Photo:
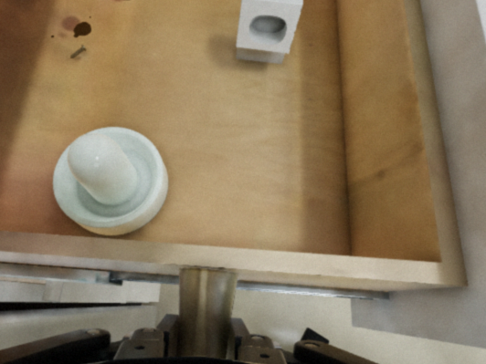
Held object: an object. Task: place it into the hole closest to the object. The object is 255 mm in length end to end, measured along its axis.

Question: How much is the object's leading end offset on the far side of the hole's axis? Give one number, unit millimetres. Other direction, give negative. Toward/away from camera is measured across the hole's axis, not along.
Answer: 14.1
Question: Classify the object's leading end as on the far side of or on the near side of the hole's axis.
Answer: far side
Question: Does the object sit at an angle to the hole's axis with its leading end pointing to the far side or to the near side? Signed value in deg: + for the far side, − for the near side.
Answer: -13
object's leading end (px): [208, 270]
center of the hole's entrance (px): [267, 30]
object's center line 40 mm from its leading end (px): [201, 347]
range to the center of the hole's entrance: 30.4 cm
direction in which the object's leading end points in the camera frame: [0.10, -0.96, 0.25]
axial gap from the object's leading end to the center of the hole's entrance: 227.9 mm
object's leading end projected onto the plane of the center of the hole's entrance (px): [247, 46]
